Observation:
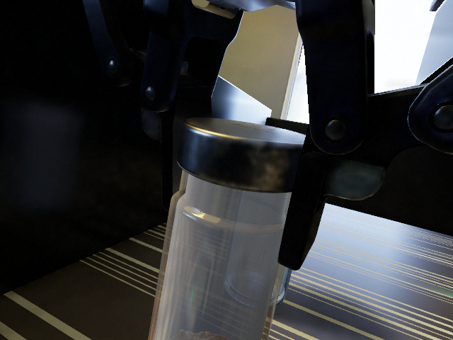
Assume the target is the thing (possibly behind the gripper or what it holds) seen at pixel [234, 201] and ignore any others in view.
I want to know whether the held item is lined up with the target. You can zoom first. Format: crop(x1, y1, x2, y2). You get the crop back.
crop(100, 80, 360, 340)
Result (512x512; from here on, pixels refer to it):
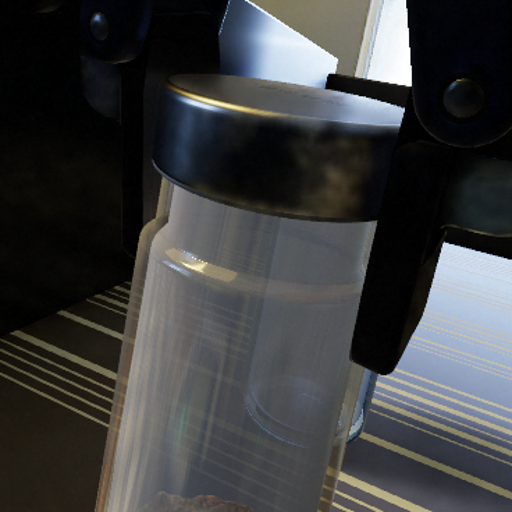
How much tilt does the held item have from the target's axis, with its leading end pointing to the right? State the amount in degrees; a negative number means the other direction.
1.6
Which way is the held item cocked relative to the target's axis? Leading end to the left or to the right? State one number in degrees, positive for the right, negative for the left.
1.6
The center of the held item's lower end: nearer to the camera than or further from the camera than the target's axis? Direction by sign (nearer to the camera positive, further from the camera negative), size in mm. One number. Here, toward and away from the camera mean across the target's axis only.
0.2
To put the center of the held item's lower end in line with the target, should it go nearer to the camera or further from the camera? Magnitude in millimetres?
0.2 mm further
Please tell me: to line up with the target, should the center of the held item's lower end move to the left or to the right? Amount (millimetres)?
0.4 mm left
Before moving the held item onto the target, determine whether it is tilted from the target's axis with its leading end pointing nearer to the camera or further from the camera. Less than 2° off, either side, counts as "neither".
Further
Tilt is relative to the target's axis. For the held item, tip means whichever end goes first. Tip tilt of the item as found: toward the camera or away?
As found, the tip is tilted 7.6° away from the camera.
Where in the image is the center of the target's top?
(264, 239)
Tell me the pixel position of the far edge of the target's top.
(269, 214)
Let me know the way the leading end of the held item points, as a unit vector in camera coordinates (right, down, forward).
[-0.15, 0.95, 0.28]
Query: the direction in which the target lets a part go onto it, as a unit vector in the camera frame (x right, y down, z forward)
[-0.19, 0.97, 0.15]
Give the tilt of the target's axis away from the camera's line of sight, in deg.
74.8
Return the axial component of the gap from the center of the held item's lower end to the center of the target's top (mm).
12.2
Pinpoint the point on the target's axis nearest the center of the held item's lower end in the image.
(278, 172)
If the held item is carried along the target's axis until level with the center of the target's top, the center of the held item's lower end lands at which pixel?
(267, 240)
